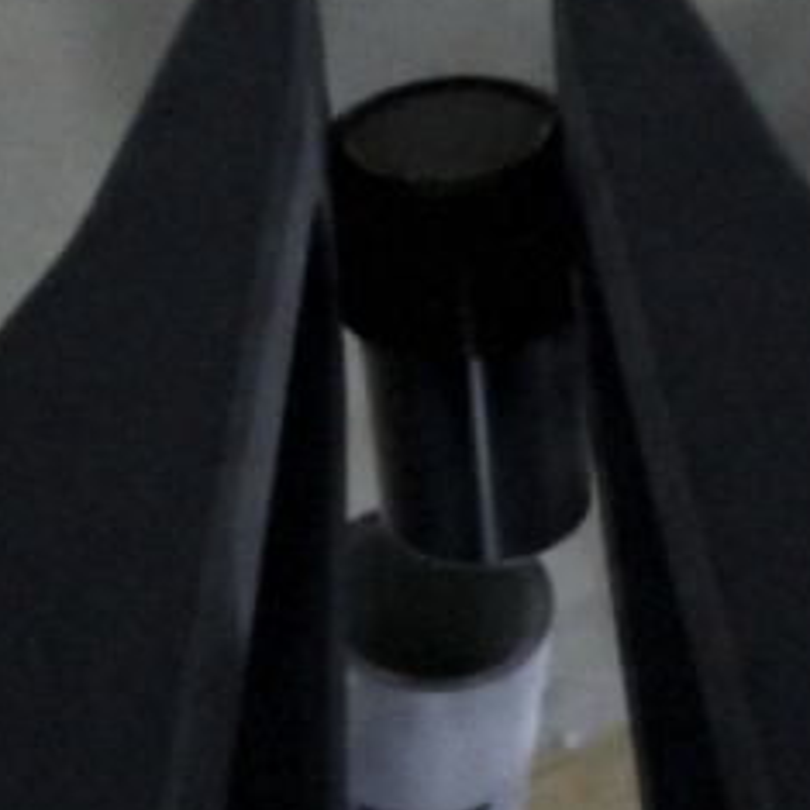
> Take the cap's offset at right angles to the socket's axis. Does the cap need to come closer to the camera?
Yes.

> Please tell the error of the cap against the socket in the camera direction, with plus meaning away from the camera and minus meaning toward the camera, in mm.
+2.3 mm

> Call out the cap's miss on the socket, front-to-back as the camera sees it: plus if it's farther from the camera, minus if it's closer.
+2.3 mm

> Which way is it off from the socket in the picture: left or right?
Right

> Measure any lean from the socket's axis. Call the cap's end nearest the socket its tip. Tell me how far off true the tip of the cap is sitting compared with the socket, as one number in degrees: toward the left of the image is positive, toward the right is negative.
-11°

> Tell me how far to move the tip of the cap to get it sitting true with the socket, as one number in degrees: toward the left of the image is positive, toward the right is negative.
11°

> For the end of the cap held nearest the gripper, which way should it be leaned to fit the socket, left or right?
right

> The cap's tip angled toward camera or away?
toward

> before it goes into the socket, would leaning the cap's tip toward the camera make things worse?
yes
